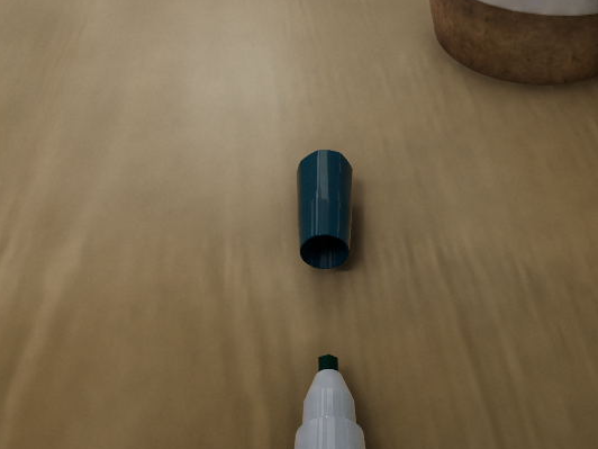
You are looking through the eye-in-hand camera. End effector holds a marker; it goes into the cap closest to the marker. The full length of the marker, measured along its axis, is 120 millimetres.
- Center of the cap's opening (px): (324, 252)
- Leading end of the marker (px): (326, 355)
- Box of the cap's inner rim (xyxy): [301, 235, 347, 268]
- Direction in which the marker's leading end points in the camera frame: [-0.03, -0.68, 0.73]
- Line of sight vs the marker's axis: 50 degrees
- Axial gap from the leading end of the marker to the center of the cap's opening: 33.6 mm
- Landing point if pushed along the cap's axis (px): (325, 259)
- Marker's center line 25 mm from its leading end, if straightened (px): (326, 442)
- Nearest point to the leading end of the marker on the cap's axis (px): (324, 347)

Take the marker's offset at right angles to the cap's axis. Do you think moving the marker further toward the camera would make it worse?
No

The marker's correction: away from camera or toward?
Toward the camera.

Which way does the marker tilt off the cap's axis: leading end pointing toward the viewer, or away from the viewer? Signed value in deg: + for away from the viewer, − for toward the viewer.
3

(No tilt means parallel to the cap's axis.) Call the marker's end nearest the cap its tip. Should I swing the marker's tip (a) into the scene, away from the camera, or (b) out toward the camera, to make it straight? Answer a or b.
b
